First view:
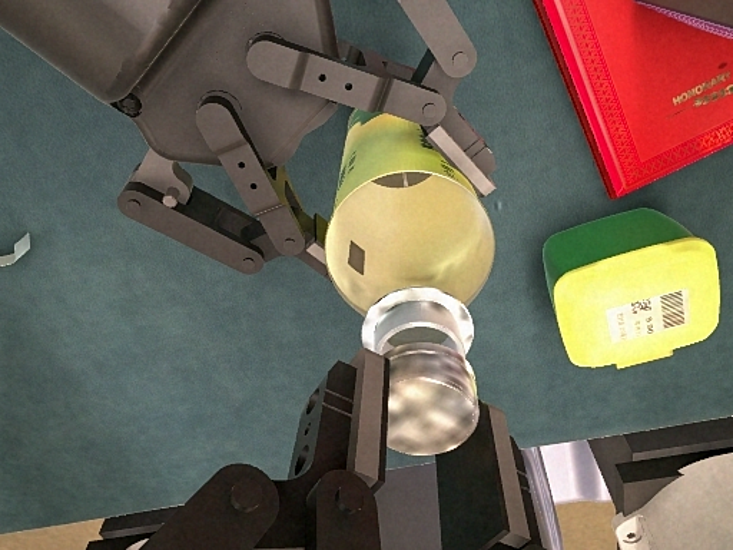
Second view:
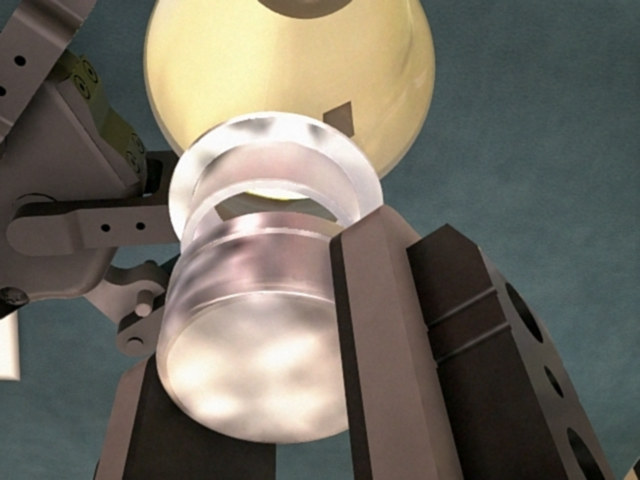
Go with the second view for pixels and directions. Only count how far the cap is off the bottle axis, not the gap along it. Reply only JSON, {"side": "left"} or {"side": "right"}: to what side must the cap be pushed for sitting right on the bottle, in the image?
{"side": "left"}
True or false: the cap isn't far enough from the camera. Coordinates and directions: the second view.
False
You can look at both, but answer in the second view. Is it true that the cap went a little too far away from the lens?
Yes
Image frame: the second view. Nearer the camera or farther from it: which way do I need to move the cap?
Nearer the camera.
